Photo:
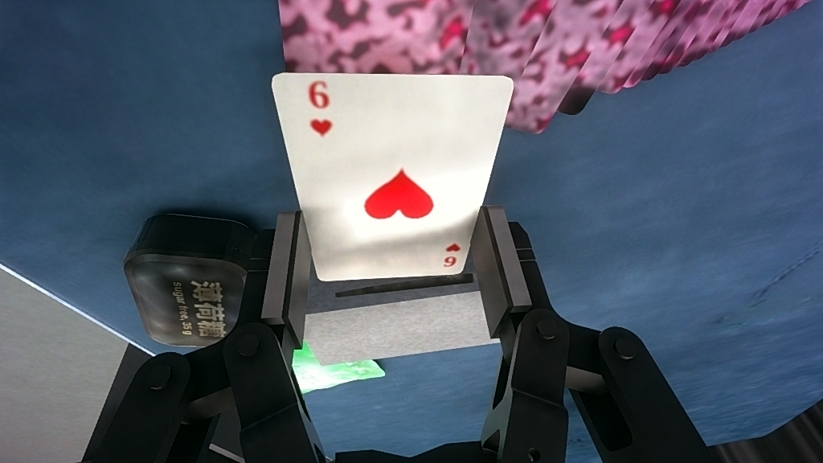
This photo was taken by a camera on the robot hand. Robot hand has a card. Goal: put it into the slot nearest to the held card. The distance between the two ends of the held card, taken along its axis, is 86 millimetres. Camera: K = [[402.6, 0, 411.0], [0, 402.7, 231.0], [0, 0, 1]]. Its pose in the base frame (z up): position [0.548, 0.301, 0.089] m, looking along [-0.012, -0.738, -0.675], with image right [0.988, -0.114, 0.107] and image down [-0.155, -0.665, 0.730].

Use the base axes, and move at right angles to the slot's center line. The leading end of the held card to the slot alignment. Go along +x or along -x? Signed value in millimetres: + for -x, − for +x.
-3.7
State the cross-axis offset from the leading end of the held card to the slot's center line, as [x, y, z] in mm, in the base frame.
[3.7, 0.0, -6.5]
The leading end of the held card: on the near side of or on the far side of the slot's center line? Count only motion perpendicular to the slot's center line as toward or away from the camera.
near side
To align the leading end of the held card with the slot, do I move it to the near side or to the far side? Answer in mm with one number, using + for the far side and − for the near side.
6.1
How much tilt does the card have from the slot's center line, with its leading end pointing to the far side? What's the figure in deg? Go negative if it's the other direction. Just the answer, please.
5.2
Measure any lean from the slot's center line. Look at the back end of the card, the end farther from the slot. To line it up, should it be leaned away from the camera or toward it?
Away
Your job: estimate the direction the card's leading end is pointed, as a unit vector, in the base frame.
[-0.16, -0.98, -0.07]
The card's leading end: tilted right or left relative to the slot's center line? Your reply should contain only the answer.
left
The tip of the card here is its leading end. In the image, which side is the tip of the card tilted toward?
Left
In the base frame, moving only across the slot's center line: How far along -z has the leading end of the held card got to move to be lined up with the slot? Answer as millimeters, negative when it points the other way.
6.5
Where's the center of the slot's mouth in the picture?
[403, 285]
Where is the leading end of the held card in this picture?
[391, 277]
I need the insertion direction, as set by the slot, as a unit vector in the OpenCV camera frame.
[0.11, 0.67, 0.74]
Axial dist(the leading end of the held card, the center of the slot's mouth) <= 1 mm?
no
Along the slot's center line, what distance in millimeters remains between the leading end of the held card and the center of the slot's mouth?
15.9 mm
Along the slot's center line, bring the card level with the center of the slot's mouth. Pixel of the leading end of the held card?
[396, 299]
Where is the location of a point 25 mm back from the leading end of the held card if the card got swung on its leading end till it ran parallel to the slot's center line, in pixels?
[380, 235]
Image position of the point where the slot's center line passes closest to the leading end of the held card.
[399, 263]
